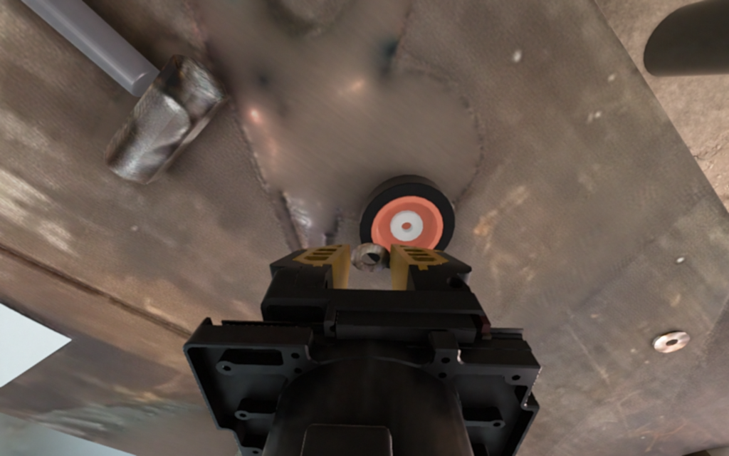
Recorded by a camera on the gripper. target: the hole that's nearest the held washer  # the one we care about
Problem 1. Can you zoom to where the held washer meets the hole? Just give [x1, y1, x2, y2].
[250, 110, 470, 330]
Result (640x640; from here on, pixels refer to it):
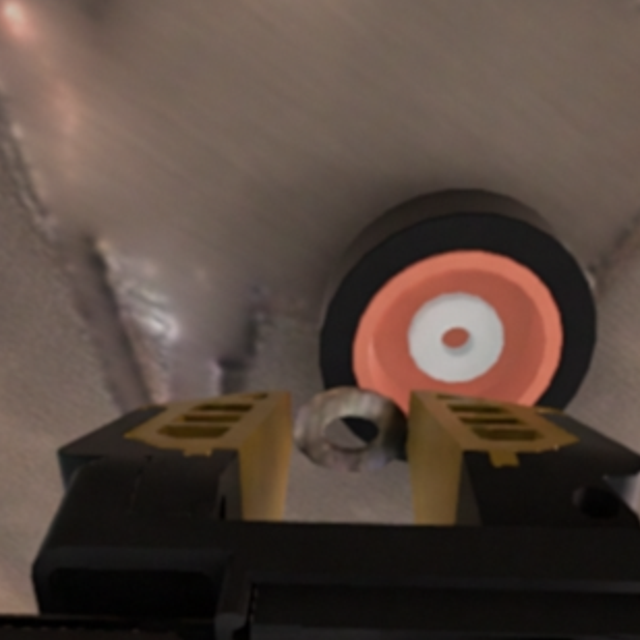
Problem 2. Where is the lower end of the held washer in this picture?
(351, 428)
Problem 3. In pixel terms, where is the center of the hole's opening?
(457, 353)
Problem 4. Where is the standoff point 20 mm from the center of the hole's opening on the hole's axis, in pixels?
(467, 397)
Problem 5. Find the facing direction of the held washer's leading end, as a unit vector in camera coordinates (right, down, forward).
[0.03, -0.65, 0.76]
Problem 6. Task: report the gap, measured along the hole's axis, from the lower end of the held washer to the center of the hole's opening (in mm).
21.2
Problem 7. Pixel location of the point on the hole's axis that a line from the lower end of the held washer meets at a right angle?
(468, 400)
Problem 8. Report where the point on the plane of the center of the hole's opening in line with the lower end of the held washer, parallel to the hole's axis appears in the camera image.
(352, 380)
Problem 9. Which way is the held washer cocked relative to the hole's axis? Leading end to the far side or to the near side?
Near side
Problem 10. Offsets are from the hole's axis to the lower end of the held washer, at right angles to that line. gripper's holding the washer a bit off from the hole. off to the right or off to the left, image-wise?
to the left
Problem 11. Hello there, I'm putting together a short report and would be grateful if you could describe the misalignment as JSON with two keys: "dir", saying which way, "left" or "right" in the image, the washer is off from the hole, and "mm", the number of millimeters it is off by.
{"dir": "left", "mm": 26.6}
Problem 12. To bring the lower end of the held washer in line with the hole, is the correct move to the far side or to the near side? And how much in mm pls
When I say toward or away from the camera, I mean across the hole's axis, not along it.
4.5 mm to the near side
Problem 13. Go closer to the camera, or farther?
Closer.
